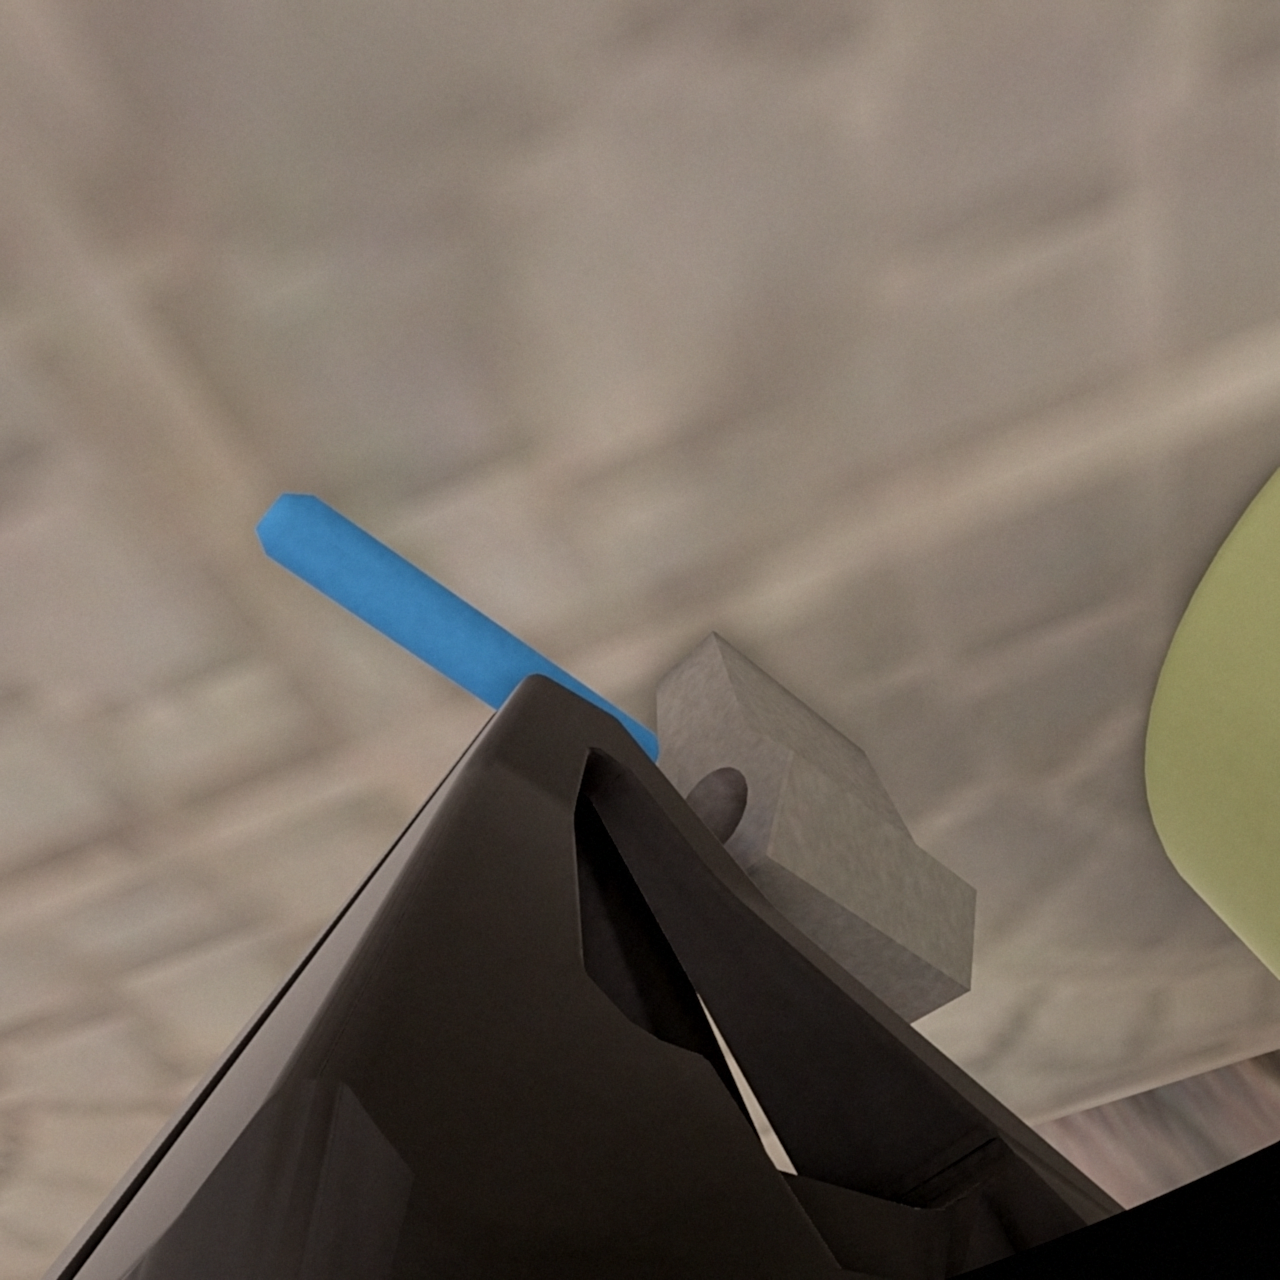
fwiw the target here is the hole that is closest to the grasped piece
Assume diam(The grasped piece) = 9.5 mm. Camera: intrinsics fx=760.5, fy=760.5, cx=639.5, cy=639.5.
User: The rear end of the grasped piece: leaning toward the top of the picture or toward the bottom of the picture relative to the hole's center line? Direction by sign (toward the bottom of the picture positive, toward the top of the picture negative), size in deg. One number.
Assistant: -1
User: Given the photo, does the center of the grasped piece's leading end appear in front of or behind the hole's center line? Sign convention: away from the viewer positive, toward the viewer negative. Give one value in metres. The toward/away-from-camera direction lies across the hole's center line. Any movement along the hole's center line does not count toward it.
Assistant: 0.0084
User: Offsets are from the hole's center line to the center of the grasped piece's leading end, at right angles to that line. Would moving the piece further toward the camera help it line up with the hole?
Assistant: Yes
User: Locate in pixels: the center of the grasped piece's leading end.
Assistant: (638,764)
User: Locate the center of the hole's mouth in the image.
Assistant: (709,812)
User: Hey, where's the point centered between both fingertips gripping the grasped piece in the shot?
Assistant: (553,719)
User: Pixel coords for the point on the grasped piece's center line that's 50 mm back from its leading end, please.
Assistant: (319,545)
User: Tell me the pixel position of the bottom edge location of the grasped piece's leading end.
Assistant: (619,793)
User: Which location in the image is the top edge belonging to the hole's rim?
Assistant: (737,768)
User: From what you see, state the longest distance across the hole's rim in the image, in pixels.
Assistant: 102 px
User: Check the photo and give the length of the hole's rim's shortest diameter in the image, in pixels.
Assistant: 58 px
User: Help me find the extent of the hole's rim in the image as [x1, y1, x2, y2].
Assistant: [674, 767, 747, 859]
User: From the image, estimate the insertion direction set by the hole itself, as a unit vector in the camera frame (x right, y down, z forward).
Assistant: [0.73, 0.55, 0.39]
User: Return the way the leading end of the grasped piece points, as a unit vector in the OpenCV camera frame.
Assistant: [0.73, 0.56, 0.39]
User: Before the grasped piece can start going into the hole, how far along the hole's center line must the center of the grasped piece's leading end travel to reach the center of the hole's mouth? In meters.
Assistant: 0.0084 m
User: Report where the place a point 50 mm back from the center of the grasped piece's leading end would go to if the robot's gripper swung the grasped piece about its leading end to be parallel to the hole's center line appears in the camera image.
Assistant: (316,549)
